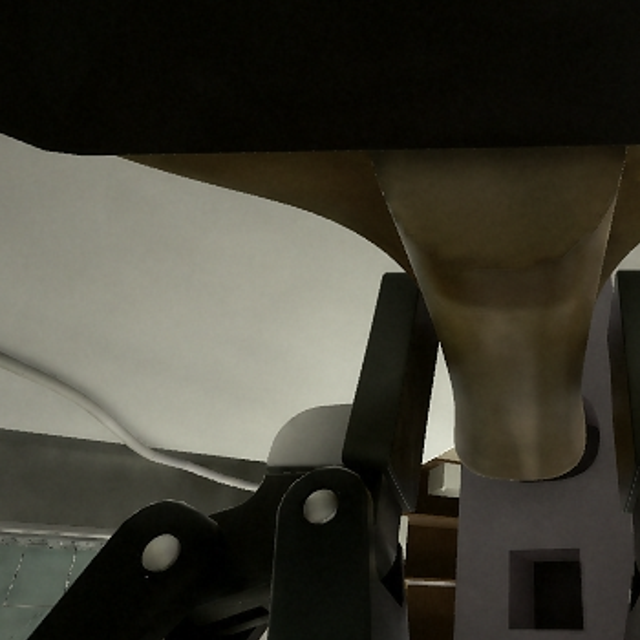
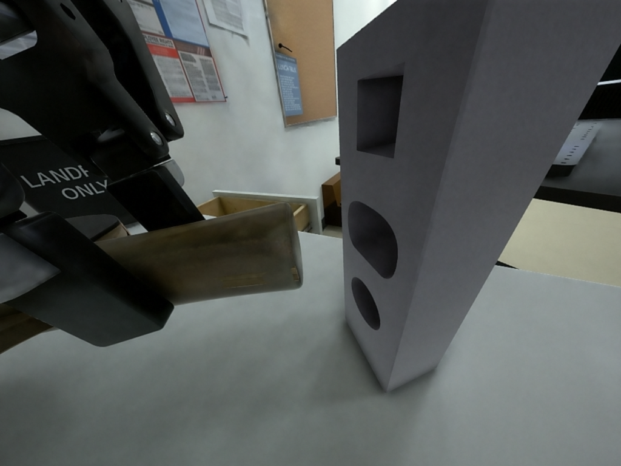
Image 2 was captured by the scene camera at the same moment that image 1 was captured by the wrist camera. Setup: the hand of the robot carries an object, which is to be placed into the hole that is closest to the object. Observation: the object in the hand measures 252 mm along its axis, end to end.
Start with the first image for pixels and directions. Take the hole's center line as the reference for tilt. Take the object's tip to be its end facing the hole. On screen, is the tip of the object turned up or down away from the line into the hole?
down

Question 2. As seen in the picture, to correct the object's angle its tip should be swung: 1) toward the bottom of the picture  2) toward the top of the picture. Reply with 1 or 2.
2

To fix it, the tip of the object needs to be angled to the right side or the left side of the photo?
It needs to be angled to the right side.

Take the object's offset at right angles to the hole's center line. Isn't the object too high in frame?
No

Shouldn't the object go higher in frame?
Yes

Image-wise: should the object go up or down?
Up
